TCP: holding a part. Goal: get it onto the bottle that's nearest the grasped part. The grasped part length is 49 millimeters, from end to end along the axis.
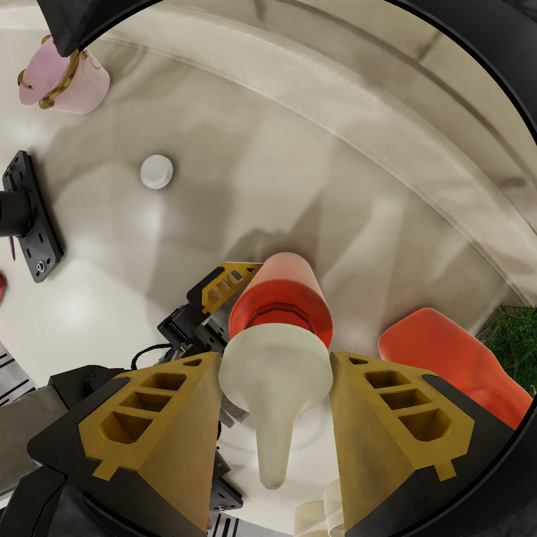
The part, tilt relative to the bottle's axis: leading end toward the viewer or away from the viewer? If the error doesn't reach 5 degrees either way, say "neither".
toward
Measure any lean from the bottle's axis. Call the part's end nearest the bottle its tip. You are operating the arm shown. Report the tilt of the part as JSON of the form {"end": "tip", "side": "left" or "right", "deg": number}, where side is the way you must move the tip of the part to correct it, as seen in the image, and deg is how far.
{"end": "tip", "side": "right", "deg": 4}
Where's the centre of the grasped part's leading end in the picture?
[276, 363]
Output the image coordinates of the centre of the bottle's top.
[279, 342]
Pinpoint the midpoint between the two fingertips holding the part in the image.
[275, 364]
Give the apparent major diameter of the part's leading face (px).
105
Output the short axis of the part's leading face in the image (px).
74
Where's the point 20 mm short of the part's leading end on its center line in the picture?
[274, 404]
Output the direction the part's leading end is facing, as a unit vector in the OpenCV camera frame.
[0.04, -0.42, 0.91]
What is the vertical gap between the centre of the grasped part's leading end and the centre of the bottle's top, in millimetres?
23
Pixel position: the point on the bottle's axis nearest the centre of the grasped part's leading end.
[275, 367]
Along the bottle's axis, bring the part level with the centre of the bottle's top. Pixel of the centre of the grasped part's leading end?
[279, 338]
